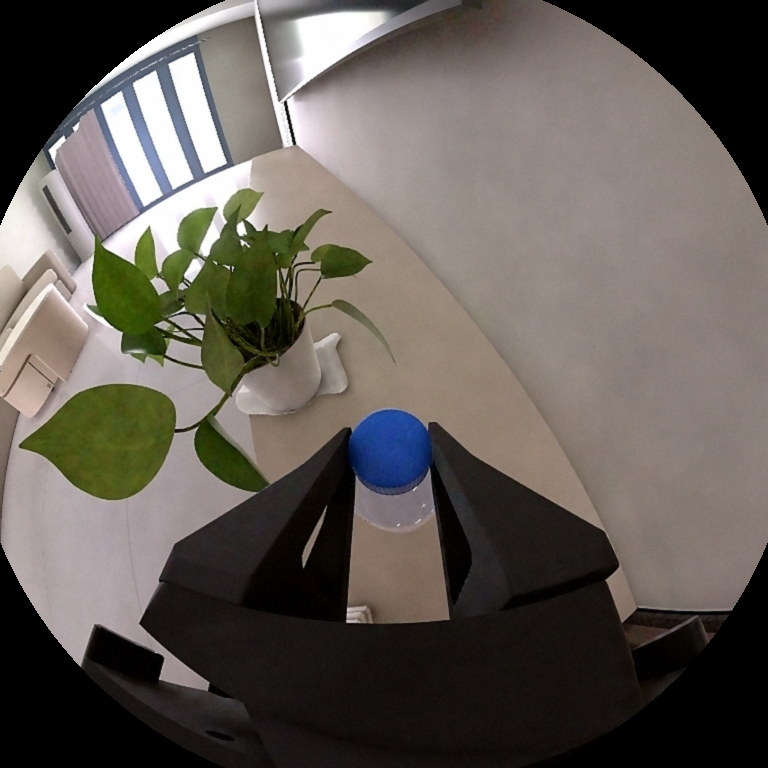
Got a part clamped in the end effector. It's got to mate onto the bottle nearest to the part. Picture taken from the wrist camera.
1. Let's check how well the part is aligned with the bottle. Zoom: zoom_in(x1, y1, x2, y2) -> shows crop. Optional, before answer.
zoom_in(280, 420, 460, 600)
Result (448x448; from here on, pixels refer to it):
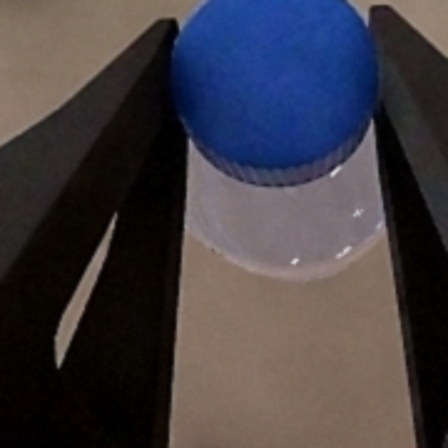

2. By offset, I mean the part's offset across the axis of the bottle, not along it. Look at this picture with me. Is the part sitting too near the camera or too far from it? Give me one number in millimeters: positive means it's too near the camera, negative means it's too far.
+10.5 mm

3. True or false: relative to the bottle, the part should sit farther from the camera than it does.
True
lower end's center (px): (277, 91)
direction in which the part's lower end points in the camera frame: [0.07, 0.52, 0.85]
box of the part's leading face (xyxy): [180, 2, 375, 188]

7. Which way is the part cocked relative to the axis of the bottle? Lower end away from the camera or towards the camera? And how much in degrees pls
1° away
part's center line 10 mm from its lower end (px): (274, 71)
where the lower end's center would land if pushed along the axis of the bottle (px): (279, 100)
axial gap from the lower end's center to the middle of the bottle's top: 4.6 mm
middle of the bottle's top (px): (269, 39)
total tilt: 1°
